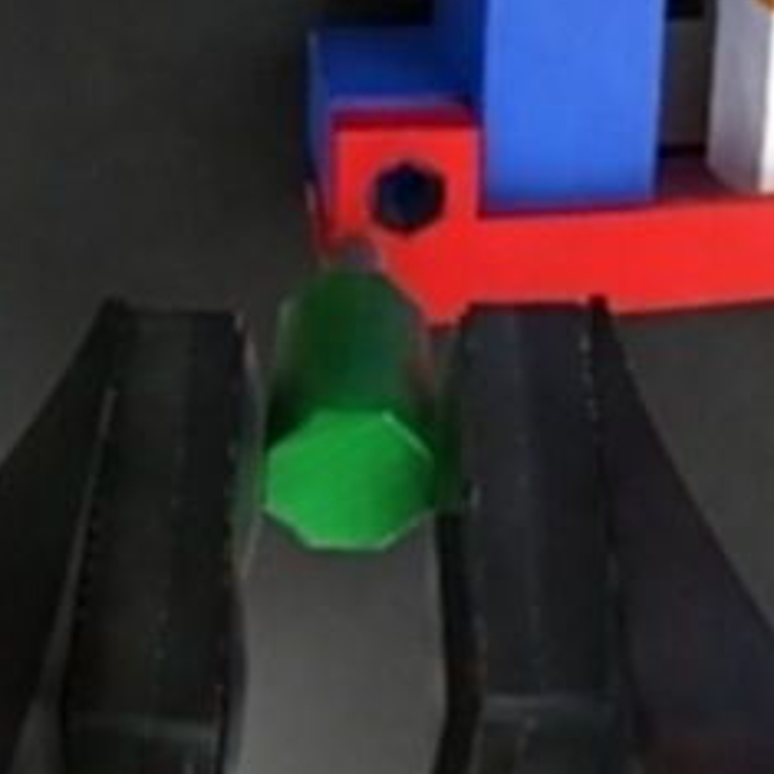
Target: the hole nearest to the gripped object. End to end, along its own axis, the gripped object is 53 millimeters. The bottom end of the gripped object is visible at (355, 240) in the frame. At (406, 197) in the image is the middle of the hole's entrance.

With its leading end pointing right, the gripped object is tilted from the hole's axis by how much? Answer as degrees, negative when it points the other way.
5.8
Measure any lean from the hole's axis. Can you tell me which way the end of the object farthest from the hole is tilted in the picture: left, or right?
Left
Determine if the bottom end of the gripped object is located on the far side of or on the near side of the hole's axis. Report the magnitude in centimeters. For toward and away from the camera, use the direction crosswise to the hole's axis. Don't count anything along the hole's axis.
far side, 0.31 cm
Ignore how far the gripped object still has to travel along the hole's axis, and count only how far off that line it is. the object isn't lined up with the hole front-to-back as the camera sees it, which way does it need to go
forward, toward the camera
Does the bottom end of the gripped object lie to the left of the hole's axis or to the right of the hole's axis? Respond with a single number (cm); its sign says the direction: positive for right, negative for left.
-0.69
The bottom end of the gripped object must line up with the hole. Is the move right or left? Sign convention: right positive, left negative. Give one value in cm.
0.69
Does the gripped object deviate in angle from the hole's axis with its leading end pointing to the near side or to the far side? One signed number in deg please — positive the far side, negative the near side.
1.8
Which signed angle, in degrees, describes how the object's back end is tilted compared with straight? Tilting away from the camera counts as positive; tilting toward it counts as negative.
-1.8°
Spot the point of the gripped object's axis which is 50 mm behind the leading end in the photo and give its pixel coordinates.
(348, 464)
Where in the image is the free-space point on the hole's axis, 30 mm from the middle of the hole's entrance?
(447, 306)
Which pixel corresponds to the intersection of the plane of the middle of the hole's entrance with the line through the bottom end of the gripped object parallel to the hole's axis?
(355, 238)
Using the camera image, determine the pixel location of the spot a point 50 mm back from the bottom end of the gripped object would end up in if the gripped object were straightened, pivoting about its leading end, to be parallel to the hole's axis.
(413, 463)
